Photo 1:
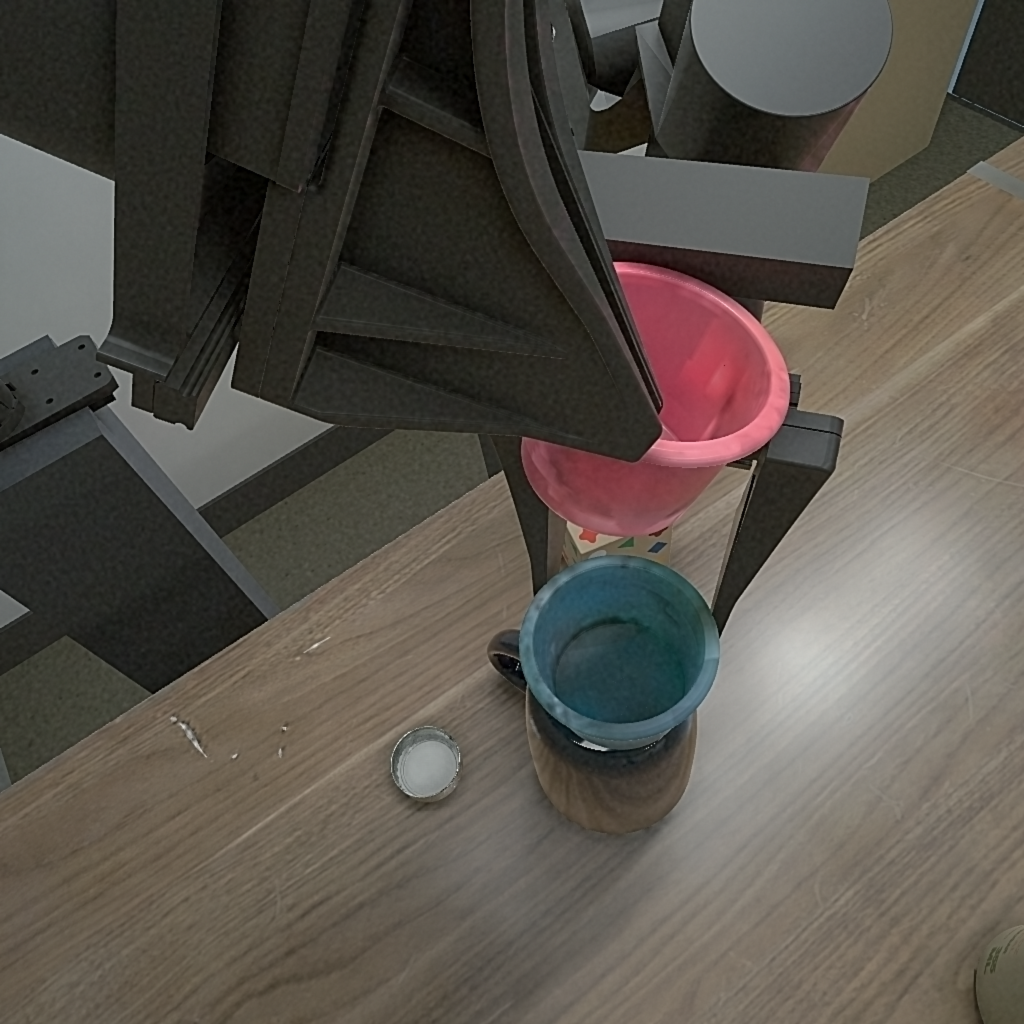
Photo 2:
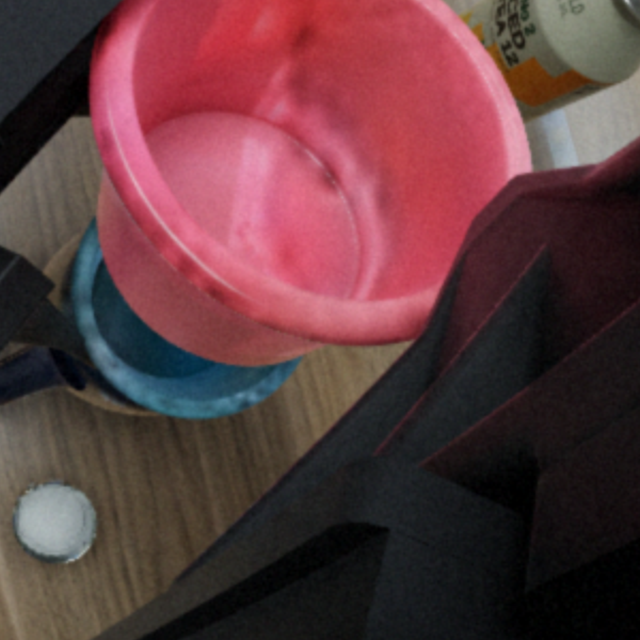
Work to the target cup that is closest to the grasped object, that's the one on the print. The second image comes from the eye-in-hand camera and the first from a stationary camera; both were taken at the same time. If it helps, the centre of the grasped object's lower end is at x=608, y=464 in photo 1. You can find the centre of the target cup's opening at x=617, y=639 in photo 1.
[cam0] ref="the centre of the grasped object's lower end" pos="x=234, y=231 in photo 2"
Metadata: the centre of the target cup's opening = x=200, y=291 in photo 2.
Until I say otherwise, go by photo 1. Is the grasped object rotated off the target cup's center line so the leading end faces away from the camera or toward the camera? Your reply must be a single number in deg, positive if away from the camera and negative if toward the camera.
-4

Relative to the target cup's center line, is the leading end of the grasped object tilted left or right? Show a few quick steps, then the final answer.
Leading end at x=608, y=464
30 mm back along its center line: x=637, y=394
If it were straight, that would be at x=606, y=399
The difference has a component of 31.9 px right
At about 3.79 px/mm, that's 31.9 / 3.79 = 8.4 mm
Its back end leans asin(8.4 / 30) = 16° that way, so its leading end points left
=> Left

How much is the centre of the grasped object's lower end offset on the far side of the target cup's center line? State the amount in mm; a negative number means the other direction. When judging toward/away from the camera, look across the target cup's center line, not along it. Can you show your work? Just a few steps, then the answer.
Photo 1: leading end at x=608, y=464, target cup at x=617, y=639
Photo 2: leading end at x=234, y=231, target cup at x=200, y=291
Let g be the gap along the axis, d the offset away from photo 1's camera, and s the offset to the right in photo 1
s ≈ -1.6 mm
In photo 1 it looks 51.3 mm out along the axis: 0.39 g + 0.92 d + 0.01 s = 51.3
In photo 2 it looks 9.0 mm out along the axis: 0.25 g - 0.75 d + 0.61 s = 9.0
Solving: g = 91.2 mm, d = 17.1 mm
=> 17.1
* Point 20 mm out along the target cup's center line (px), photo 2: x=217, y=287
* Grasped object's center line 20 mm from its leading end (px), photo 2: x=272, y=184
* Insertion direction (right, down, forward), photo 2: [-0.38, 0.23, 0.90]
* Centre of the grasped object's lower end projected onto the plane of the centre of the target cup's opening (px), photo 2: x=147, y=270
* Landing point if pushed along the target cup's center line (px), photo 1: x=612, y=599

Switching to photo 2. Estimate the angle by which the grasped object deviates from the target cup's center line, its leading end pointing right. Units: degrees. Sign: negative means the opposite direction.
-3

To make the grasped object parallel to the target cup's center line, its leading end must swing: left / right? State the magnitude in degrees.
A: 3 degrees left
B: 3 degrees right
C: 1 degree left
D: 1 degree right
B
